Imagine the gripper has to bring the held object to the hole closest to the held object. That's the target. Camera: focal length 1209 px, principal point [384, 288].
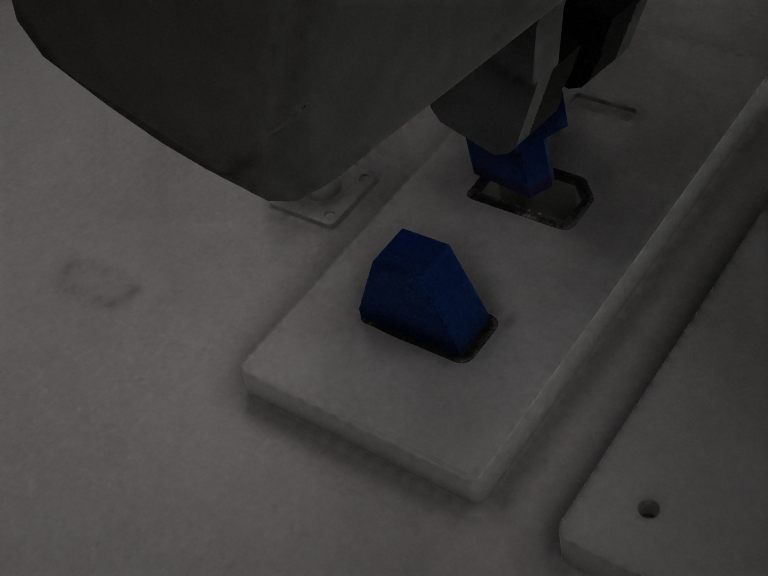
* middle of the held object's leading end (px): [517, 177]
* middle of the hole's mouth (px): [534, 190]
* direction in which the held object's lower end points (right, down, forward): [0.24, 0.82, 0.53]
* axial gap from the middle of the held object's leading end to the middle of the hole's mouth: 2.6 mm
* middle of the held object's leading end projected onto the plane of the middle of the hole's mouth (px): [518, 186]
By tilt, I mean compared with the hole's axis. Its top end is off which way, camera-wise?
Away from the camera.
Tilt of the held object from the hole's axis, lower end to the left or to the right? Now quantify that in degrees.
4° right
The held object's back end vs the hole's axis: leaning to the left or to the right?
left
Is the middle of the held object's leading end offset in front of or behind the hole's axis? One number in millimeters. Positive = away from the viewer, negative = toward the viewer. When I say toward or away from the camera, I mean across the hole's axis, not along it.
1.6
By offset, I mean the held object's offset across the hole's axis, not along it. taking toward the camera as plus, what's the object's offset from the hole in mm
-1.6 mm
